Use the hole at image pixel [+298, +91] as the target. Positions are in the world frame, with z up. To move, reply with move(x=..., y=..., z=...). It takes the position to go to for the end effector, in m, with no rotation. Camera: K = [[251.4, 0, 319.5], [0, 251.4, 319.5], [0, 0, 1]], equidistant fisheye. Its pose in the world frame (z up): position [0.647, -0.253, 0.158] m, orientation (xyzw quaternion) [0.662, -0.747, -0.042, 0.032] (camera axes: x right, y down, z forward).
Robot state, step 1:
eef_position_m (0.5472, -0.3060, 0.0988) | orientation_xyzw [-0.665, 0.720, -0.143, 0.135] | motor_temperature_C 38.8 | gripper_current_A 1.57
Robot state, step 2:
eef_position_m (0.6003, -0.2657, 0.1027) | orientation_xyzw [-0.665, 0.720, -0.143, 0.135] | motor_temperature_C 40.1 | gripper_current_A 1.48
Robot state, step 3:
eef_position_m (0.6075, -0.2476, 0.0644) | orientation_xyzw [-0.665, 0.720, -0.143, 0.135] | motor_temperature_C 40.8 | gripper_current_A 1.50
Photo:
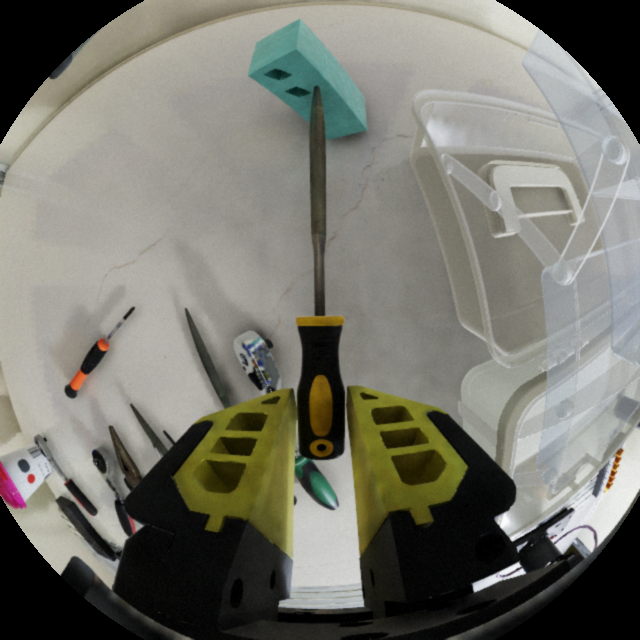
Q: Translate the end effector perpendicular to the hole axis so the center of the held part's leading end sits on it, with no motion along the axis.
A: move(x=0.6088, y=-0.2377, z=0.0576)
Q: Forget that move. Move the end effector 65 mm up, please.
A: move(x=0.6075, y=-0.2476, z=0.1294)
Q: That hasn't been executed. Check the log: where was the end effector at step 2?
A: (0.6003, -0.2657, 0.1027)
